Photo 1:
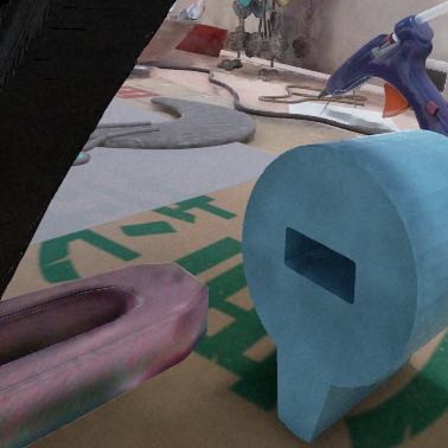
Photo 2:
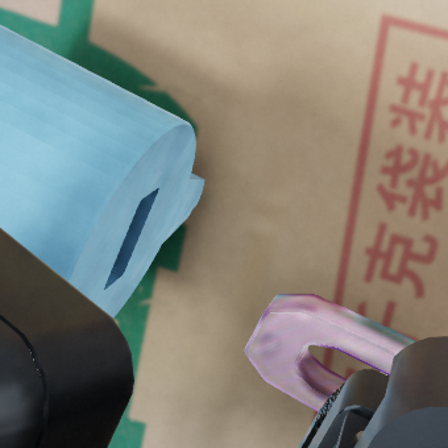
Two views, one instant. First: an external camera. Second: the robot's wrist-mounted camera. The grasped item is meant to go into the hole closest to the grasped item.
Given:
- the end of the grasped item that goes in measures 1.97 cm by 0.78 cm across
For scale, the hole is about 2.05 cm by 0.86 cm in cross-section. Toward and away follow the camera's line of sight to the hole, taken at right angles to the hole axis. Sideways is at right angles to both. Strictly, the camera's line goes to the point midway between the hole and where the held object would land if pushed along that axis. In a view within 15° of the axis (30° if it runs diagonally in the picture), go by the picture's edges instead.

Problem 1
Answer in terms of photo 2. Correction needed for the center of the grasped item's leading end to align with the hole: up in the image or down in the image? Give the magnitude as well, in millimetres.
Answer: up, 3.3 mm

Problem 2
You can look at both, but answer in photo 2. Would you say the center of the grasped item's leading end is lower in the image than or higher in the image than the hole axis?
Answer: lower

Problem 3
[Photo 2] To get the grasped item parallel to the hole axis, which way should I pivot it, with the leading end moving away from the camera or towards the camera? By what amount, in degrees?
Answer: away, 2°
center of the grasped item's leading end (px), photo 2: [259, 322]

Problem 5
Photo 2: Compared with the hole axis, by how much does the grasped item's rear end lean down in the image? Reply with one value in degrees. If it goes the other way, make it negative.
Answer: 1

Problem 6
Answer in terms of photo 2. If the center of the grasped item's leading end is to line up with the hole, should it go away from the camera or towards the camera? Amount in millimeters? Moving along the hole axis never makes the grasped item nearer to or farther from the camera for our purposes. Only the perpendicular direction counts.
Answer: away, 0.6 mm
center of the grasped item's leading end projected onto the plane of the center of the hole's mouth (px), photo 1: [309, 249]

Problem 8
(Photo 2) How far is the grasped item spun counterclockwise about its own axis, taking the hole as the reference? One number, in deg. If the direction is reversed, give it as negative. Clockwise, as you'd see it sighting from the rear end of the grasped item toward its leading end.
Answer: 1
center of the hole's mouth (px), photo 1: [318, 263]
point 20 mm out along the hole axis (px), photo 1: [240, 296]
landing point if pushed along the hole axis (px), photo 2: [122, 254]
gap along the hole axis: 28.0 mm
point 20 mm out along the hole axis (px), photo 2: [229, 287]
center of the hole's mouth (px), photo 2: [131, 238]
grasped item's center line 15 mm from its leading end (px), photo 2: [330, 358]
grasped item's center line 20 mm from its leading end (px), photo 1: [59, 346]
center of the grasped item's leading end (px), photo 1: [192, 295]
